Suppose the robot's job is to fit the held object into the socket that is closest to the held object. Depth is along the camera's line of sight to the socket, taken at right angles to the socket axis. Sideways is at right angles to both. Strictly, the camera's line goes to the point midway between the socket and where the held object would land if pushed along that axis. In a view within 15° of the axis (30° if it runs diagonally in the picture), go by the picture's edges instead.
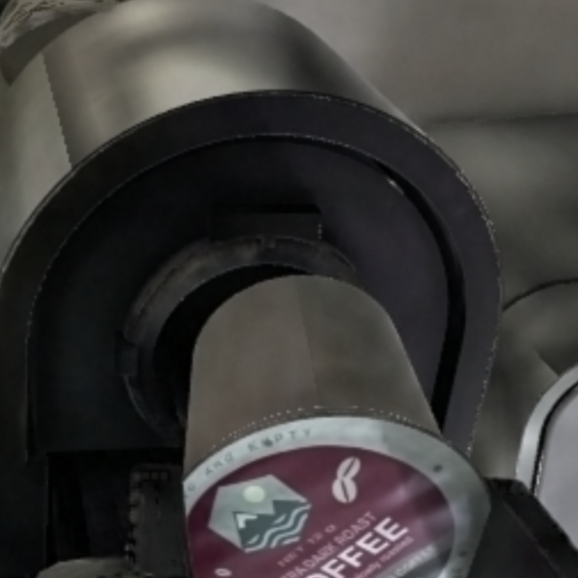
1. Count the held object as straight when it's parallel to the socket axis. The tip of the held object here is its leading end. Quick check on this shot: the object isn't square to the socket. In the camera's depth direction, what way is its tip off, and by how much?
Toward the camera, 3°

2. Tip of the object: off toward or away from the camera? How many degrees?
Toward, 3°

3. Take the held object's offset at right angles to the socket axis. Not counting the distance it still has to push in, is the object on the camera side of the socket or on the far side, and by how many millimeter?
On the camera side, 22 mm.

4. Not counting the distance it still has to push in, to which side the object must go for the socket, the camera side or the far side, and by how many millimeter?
To the far side, 22 mm.

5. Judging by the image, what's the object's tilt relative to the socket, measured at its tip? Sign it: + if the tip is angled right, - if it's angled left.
11°

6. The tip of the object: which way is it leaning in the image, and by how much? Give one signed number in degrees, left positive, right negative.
-11°
